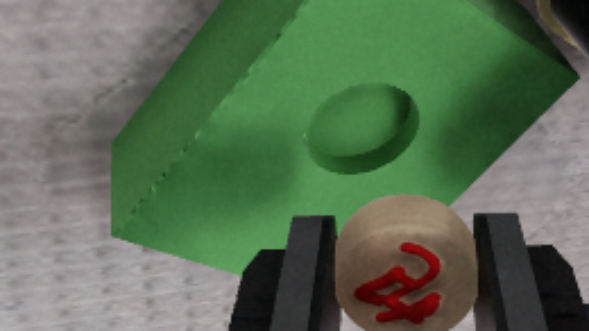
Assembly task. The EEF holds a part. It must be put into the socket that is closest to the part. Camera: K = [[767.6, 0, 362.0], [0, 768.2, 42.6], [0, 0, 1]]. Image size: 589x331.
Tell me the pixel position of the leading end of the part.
x=405, y=248

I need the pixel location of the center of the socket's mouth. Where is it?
x=362, y=130

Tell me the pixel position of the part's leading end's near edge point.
x=388, y=191

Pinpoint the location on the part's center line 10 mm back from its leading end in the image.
x=406, y=287

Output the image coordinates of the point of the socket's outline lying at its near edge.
x=346, y=88

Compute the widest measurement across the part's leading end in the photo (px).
137 px

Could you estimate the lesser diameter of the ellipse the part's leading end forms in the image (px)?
113 px

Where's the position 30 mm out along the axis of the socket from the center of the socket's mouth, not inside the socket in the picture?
x=403, y=236

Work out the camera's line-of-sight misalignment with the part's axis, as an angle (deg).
37°

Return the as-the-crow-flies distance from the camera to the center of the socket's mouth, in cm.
16.6 cm

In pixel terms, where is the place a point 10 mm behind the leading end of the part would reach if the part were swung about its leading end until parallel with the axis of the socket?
x=423, y=296

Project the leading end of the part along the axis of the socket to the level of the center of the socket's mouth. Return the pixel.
x=352, y=111

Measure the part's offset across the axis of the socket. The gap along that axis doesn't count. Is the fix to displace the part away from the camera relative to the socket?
Yes

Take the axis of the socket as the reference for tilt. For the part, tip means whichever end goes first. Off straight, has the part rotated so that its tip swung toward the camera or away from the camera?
Away from the camera

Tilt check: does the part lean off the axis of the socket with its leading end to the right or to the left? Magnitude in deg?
Right, 12°

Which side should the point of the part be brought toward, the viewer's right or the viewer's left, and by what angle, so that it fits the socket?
The viewer's left, 12°

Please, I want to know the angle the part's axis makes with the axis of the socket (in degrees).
21°
